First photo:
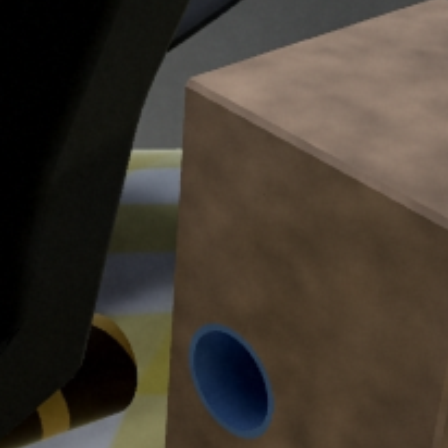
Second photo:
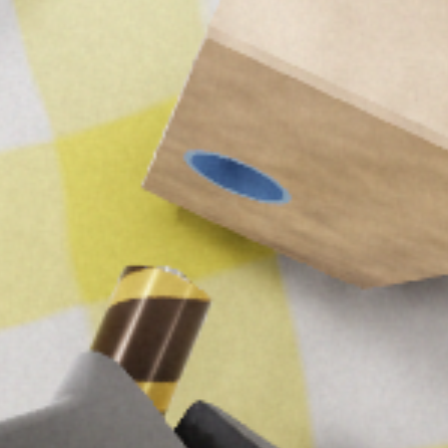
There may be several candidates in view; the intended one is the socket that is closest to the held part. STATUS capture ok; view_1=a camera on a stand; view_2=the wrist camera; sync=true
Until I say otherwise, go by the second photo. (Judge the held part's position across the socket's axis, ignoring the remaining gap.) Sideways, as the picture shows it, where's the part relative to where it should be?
Too far left
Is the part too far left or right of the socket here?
left
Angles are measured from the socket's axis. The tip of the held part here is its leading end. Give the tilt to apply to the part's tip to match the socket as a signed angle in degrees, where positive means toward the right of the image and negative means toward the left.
+2°
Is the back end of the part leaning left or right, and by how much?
Right, 2°
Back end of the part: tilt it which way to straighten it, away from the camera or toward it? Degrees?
Away from the camera, 9°
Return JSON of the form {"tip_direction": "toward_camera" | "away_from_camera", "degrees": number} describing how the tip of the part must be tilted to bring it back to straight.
{"tip_direction": "toward_camera", "degrees": 9}
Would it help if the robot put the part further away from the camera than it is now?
Yes
